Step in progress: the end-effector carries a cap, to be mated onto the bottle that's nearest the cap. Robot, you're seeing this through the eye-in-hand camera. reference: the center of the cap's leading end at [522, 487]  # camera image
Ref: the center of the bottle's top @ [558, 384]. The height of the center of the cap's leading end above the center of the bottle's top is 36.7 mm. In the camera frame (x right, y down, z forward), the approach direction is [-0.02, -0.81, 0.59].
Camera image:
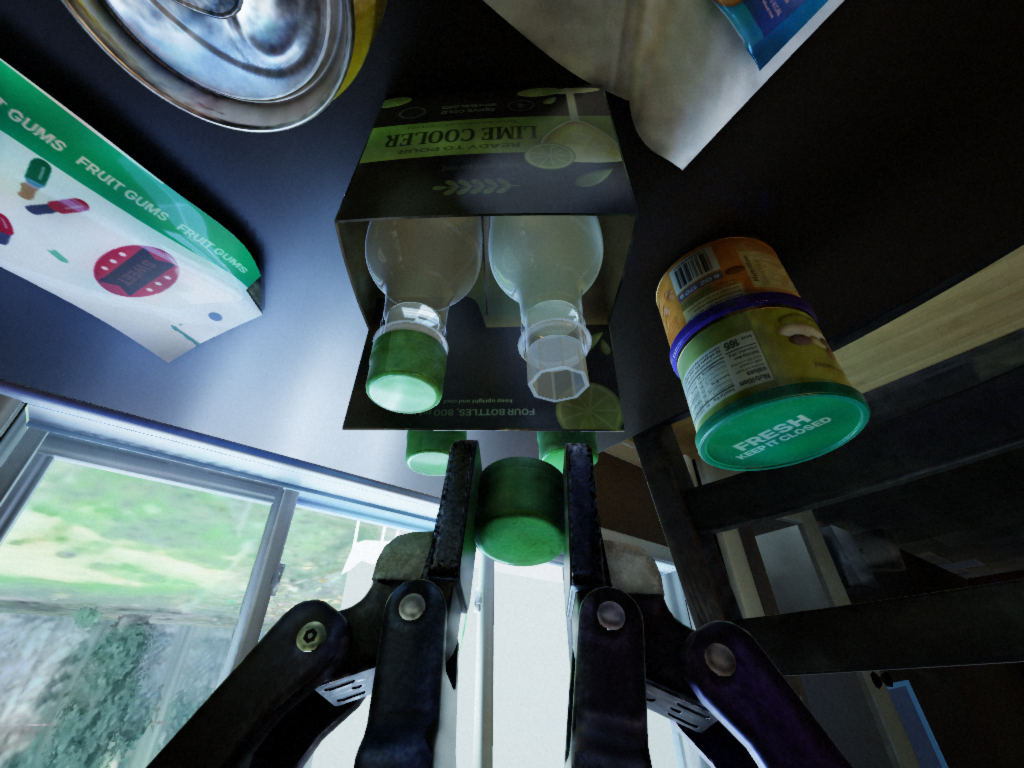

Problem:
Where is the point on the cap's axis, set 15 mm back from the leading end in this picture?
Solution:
[519, 533]
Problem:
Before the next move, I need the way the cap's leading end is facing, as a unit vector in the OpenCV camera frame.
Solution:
[0.06, -0.60, 0.80]
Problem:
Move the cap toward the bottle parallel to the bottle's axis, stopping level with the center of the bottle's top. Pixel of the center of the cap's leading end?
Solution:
[518, 384]
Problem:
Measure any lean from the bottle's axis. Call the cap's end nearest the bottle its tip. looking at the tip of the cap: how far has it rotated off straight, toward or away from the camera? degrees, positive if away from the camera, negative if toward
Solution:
+17°
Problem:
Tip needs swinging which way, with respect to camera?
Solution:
Toward the camera.
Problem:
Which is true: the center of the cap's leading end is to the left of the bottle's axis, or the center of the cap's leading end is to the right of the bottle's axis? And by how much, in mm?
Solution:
left, 13 mm
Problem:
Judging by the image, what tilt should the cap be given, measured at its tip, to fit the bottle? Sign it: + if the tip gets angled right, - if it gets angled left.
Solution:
-3°
